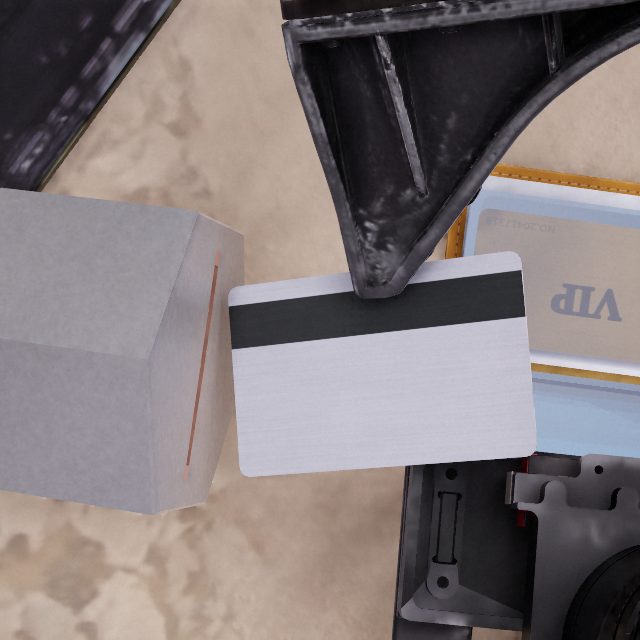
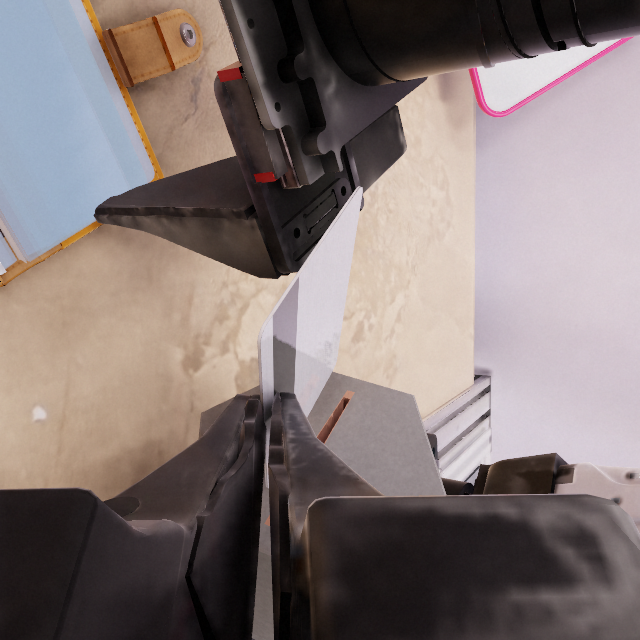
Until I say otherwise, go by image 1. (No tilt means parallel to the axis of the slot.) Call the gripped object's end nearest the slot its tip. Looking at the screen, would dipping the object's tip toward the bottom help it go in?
No
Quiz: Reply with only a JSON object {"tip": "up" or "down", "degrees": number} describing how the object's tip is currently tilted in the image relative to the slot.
{"tip": "down", "degrees": 12.6}
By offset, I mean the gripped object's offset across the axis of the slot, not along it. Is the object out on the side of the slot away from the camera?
Yes
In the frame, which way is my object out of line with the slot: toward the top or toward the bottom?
bottom
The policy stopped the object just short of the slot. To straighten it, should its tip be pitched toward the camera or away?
Its tip should be pitched toward the camera.
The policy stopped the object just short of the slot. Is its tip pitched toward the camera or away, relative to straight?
Its tip is pitched away from the camera.
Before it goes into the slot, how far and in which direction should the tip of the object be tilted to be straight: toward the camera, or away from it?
10.9° toward the camera
